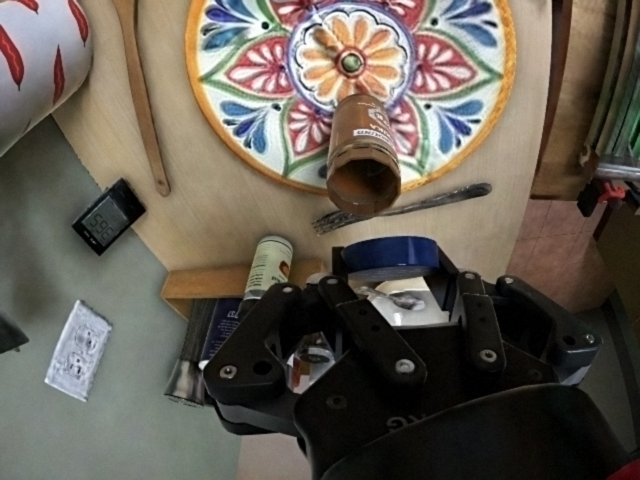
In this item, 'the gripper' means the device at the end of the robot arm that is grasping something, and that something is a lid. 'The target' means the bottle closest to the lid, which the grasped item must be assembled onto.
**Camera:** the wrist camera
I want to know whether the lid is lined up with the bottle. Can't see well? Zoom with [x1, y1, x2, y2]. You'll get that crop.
[260, 130, 500, 370]
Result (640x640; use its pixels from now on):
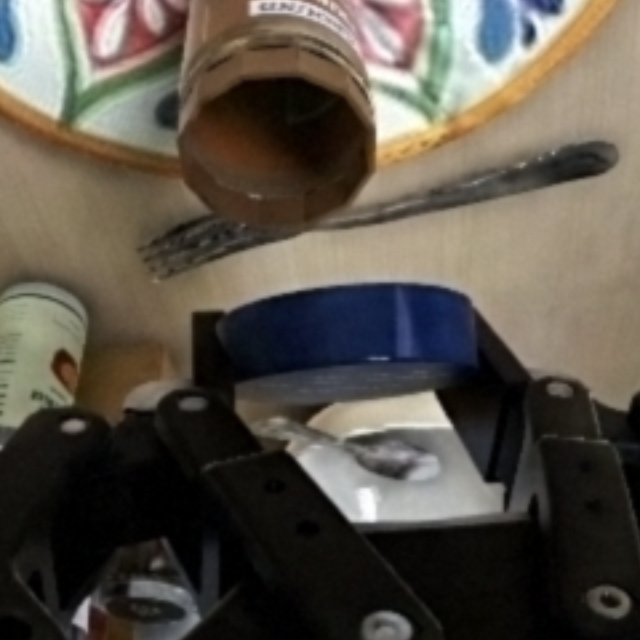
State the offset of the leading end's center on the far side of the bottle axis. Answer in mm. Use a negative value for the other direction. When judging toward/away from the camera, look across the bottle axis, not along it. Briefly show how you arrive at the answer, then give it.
Leading end at [344, 318], bottle at [277, 157]
Gap along the axis ≈ 37.3 mm
Pushed straight on, it lands at [332, 194]
Its miss has a component of 40.9 px to the far side
Scale that way ≈ 3.43 px/mm
Offset = 40.9 / 3.43 = 11.9 mm
So: 11.9
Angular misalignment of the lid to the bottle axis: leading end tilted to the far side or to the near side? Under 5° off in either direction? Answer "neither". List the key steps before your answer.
If it were straight, the lid would be seen about 50° from end-on
It's seen about 77° from end-on
Its rear end leans 77 - 50 = 27° to the far side, so its leading end points to the near side
So: Near side
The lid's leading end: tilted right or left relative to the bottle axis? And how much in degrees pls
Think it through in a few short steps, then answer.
Leading end at [344, 318]
10 mm back along its center line: [348, 368]
If it were straight, that would be at [348, 358]
The difference has a component of 0.9 px right
At about 5.18 px/mm, that's 0.9 / 5.18 = 0.2 mm
Its rear end leans asin(0.2 / 10) = 1° that way, so its leading end points left
So: 1° left
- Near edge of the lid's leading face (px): [349, 283]
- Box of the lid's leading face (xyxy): [217, 282, 472, 345]
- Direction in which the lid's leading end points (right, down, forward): [-0.03, -0.96, 0.27]
